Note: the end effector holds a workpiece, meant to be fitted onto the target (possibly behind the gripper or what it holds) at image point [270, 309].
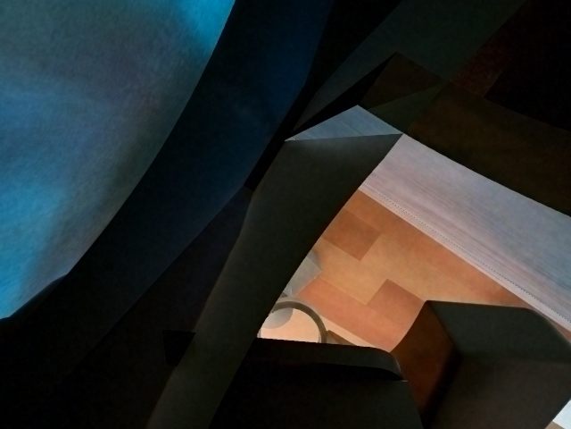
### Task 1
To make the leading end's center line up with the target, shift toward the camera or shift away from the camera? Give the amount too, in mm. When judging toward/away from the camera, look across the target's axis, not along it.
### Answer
2.8 mm toward
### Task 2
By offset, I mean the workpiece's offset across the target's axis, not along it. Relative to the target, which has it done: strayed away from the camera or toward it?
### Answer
away
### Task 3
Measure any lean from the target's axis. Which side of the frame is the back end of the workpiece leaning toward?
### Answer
Left
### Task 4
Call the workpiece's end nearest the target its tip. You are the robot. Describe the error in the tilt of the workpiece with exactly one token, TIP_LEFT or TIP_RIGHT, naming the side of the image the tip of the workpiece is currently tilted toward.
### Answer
TIP_RIGHT
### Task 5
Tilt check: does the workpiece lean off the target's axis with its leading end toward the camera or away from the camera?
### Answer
away
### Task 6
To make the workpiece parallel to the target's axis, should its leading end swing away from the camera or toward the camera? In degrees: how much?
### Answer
22° toward
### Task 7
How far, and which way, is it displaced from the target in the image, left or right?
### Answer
11.3 mm right
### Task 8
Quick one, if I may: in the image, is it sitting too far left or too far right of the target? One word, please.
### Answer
right
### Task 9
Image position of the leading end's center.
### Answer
[289, 333]
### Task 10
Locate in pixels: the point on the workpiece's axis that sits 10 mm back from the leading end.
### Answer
[289, 338]
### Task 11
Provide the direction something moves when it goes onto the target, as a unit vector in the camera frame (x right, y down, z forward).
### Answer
[-0.03, -0.25, 0.97]
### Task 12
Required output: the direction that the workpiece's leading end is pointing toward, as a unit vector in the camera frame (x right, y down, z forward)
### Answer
[0.03, 0.14, 0.99]
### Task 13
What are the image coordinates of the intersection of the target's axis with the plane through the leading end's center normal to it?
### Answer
[269, 329]
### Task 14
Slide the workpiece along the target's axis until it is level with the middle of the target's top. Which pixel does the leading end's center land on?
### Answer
[288, 313]
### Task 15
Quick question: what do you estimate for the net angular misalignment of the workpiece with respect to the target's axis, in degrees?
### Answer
22
